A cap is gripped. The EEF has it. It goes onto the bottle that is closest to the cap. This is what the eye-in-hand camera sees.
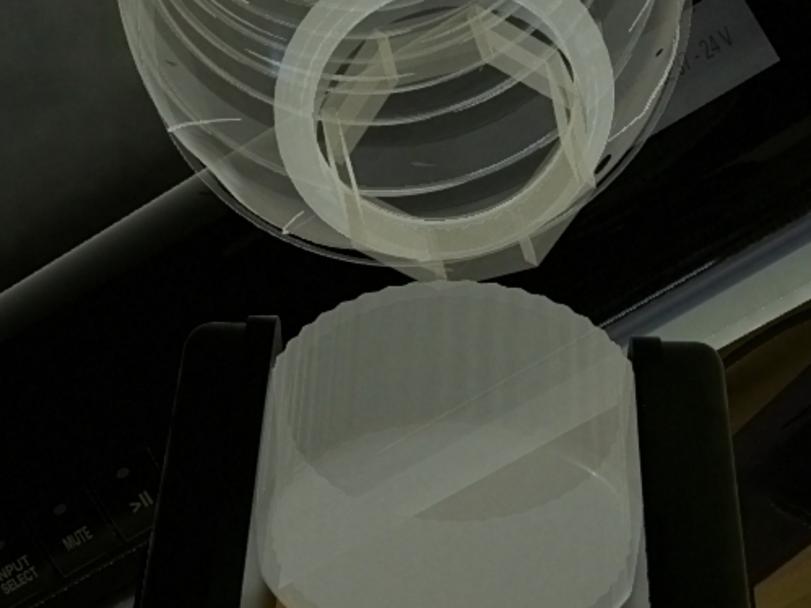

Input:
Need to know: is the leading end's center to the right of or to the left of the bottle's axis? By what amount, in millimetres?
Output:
5.8 mm left

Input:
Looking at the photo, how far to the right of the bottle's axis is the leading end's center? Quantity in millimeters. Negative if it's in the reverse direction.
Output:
-5.8

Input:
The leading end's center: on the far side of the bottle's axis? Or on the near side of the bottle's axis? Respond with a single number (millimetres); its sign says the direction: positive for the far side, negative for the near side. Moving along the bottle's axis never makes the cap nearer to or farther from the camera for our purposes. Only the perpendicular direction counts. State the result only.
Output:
5.5

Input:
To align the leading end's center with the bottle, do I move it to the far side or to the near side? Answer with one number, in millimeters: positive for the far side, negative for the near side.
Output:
-5.5

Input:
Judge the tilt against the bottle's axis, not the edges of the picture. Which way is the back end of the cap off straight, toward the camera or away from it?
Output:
Away from the camera, by 10.8°.

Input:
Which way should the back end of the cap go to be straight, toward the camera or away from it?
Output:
Toward the camera, by 10.8°.

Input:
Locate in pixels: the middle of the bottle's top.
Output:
[463, 173]

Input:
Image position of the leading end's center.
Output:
[453, 416]

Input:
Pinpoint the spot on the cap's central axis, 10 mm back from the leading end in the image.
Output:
[451, 519]

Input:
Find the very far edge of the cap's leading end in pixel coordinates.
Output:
[493, 532]

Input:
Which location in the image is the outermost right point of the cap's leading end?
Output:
[644, 393]

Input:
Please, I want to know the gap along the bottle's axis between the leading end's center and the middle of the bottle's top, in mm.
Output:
26.9

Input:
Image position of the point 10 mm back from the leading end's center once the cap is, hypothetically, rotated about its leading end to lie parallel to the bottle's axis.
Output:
[471, 496]

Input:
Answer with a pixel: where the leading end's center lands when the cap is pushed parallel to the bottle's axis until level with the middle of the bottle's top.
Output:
[413, 242]
